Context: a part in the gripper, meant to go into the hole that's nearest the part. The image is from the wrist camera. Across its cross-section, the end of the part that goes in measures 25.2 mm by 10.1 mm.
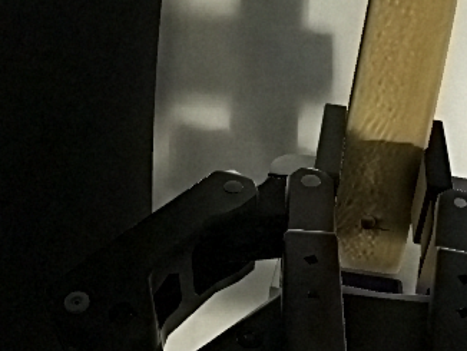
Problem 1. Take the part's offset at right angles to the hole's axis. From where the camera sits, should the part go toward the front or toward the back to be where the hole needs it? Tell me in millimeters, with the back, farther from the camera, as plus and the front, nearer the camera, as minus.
-8.7 mm
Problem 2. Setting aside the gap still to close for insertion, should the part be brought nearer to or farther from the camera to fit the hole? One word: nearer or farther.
nearer
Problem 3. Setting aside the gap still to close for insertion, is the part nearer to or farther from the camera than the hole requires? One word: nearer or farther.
farther
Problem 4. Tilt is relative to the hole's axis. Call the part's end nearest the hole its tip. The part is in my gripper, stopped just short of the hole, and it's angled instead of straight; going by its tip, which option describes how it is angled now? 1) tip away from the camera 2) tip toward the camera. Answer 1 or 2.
1
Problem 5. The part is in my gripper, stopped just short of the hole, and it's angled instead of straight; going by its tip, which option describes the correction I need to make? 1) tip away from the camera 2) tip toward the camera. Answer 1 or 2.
2
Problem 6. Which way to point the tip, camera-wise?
Toward the camera.
